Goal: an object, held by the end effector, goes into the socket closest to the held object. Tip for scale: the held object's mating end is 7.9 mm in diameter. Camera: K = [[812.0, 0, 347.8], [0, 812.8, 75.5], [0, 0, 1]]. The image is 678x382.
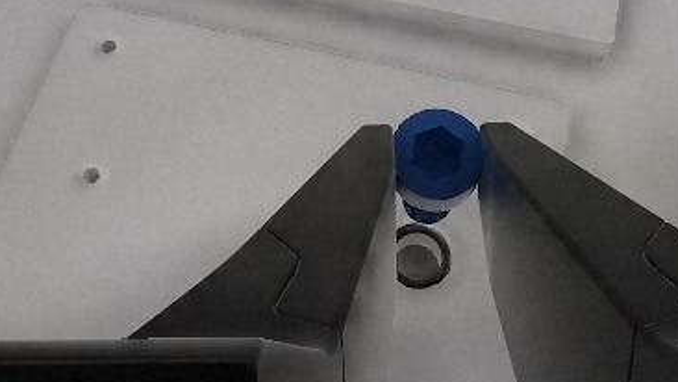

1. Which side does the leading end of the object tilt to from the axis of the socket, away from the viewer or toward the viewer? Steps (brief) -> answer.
Leading end at [427, 200]
20 mm back along its center line: [434, 168]
If it were straight, that would be at [434, 154]
The difference has a component of 13.6 px toward the viewer
At about 6.74 px/mm, that's 13.6 / 6.74 = 2.0 mm
Its upper end leans asin(2.0 / 20) = 6° that way, so its leading end points away from the viewer
Answer: Away
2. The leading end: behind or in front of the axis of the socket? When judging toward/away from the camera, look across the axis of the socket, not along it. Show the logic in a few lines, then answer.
Leading end at [427, 200], socket at [417, 255]
Gap along the axis ≈ 28.1 mm
Pushed straight in, it lands at [419, 247]
Its miss has a component of 8.6 px away from the viewer
Scale that way ≈ 5.15 px/mm
Offset = 8.6 / 5.15 = 1.7 mm
Answer: Behind
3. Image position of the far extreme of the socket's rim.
[421, 232]
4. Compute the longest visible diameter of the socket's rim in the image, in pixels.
49 px
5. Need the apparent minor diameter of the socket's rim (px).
47 px
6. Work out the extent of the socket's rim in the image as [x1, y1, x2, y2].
[393, 232, 441, 279]
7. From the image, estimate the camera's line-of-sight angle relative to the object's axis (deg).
13°
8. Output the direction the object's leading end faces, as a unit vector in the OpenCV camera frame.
[0.04, 0.37, 0.93]
